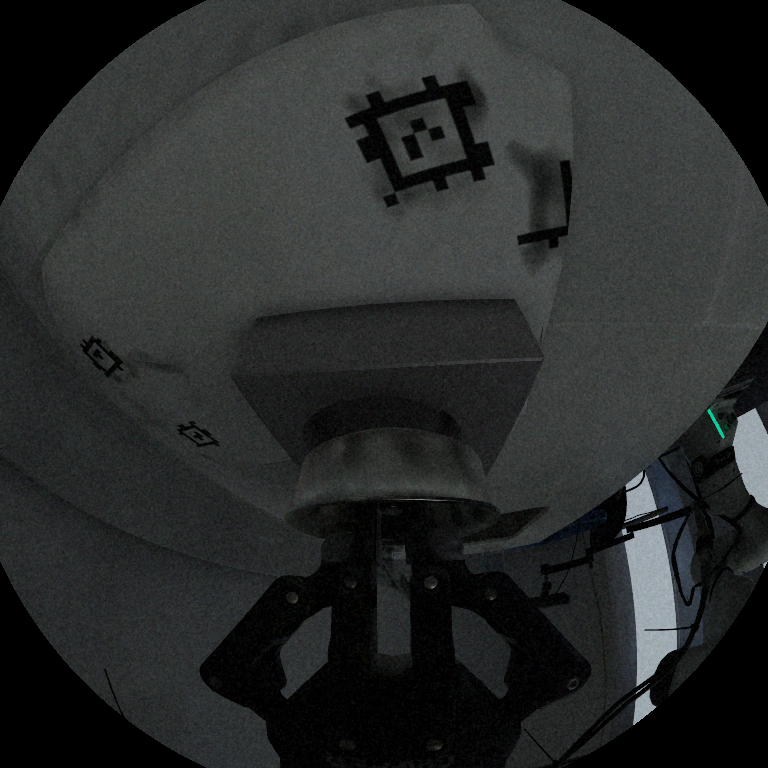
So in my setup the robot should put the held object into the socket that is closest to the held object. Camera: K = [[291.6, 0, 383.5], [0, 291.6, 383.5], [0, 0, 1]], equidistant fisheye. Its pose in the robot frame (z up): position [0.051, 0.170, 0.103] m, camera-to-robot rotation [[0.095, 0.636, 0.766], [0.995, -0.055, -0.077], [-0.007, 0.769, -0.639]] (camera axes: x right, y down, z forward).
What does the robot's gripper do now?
Shift the held object 4.2 mm left and 12.6 mm away from the camera. Then slide it straight in.
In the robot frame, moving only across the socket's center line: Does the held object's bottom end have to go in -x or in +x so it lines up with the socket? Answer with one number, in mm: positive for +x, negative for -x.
12.2
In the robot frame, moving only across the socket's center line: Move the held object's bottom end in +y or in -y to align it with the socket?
-y
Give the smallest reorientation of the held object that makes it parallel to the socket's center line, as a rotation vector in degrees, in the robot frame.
[0, 0, 0]
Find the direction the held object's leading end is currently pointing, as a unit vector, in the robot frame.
[0.01, -0.01, -1.00]
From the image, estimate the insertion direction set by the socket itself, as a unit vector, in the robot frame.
[0.00, 0.00, -1.00]
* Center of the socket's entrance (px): (381, 444)
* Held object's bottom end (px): (391, 459)
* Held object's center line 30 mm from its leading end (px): (392, 530)
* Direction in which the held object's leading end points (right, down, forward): [0.00, -0.76, 0.65]
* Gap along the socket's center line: 13.6 mm
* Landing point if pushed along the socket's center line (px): (391, 431)
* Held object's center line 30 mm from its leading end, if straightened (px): (391, 530)
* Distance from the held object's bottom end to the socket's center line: 13.3 mm
